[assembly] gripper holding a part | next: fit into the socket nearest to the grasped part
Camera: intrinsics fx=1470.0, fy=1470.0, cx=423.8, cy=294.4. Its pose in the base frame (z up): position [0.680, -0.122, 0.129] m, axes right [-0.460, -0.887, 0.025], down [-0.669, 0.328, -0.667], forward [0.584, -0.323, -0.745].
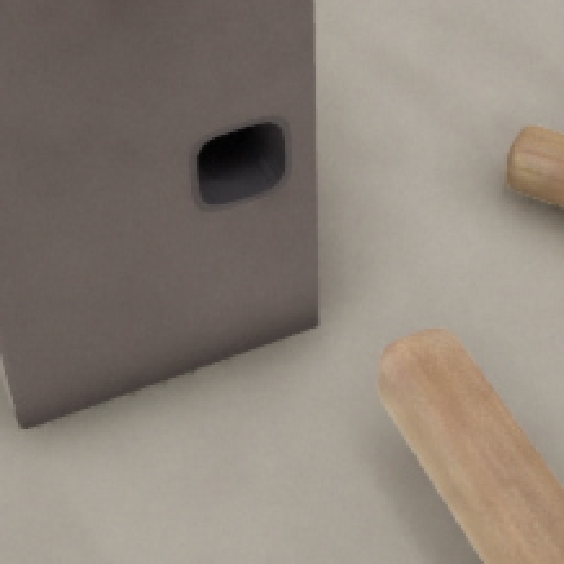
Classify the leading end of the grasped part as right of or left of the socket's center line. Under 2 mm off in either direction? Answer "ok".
Right
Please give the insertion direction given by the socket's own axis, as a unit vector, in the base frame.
[1.00, 0.00, 0.00]
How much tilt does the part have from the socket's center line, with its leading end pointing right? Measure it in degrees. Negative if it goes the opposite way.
0
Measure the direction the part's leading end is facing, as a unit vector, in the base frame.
[1.00, 0.01, 0.01]
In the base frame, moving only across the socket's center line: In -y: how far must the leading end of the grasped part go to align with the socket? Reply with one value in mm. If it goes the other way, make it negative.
-2
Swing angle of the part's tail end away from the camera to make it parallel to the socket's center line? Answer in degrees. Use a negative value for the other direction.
-1
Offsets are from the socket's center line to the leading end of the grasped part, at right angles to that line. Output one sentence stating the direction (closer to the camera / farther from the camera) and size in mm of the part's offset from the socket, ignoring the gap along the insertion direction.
The part is 3 mm closer to the camera.
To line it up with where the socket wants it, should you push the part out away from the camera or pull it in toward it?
Push out
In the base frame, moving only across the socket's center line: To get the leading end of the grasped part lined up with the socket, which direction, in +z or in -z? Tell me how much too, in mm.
-z, 4 mm
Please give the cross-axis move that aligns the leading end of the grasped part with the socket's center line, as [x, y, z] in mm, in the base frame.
[0.0, 2.1, -4.2]
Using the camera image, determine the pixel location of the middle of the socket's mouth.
(241, 164)
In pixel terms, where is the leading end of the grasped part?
(408, 353)
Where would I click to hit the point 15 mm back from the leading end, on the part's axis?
(497, 485)
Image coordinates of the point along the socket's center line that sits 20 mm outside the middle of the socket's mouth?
(327, 299)
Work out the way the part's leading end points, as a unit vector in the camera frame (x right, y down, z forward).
[-0.47, -0.67, 0.57]
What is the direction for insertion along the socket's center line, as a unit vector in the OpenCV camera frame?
[-0.46, -0.67, 0.58]
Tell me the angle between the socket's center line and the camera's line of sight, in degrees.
46°
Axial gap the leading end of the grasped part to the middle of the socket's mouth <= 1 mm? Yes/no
No
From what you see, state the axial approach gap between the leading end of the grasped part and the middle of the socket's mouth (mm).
32 mm
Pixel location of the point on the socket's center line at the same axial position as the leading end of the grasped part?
(385, 393)
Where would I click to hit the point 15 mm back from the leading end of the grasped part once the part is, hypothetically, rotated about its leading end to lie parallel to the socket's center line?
(495, 485)
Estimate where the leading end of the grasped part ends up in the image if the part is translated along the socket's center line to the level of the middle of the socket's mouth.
(259, 126)
